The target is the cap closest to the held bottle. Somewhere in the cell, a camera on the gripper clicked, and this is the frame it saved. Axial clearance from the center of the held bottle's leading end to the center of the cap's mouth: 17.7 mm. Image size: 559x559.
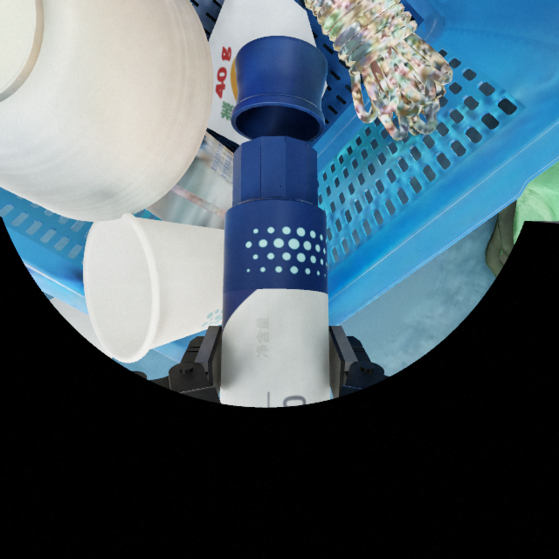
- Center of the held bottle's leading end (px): (275, 157)
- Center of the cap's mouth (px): (277, 126)
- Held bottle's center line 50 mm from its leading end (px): (275, 256)
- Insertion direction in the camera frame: [0.06, -1.00, 0.04]
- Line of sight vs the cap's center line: 65°
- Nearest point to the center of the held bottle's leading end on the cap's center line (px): (275, 161)
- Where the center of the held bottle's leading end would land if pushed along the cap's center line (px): (277, 122)
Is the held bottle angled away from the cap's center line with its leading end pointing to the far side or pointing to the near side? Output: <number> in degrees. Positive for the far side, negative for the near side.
7
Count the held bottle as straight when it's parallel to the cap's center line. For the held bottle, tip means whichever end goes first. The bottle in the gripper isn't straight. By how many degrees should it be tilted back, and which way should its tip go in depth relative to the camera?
7°, tip toward the camera
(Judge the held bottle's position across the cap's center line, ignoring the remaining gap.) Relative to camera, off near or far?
Near
